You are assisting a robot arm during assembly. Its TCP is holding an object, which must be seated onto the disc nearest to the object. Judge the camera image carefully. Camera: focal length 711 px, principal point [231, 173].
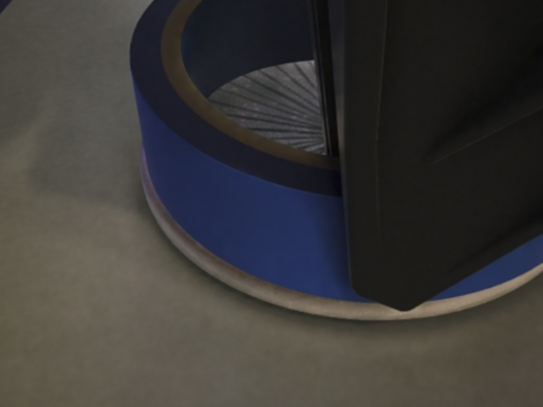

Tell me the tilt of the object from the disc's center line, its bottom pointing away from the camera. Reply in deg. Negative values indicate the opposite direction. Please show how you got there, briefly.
Bottom at [358, 129]
10 mm back along its center line: [361, 92]
If it were straight, that would be at [361, 91]
The difference has a component of 0.4 px towards the camera
At about 2.59 px/mm, that's 0.4 / 2.59 = 0.2 mm
Its top leans asin(0.2 / 10) = 1° that way, so its bottom points away from the camera
Answer: +1
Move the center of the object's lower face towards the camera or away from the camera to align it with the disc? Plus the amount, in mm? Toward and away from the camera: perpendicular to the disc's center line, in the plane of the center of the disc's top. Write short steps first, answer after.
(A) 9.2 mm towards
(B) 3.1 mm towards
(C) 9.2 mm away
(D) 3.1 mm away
Bottom at [358, 129], disc at [356, 133]
Gap along the axis ≈ 8.0 mm
Pushed straight on, it lands at [355, 157]
Its miss has a component of 23.9 px towards the camera
Scale that way ≈ 2.59 px/mm
Offset = 23.9 / 2.59 = 9.2 mm
Answer: C
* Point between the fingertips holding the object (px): [367, 267]
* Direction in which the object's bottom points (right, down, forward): [0.05, 0.76, 0.65]
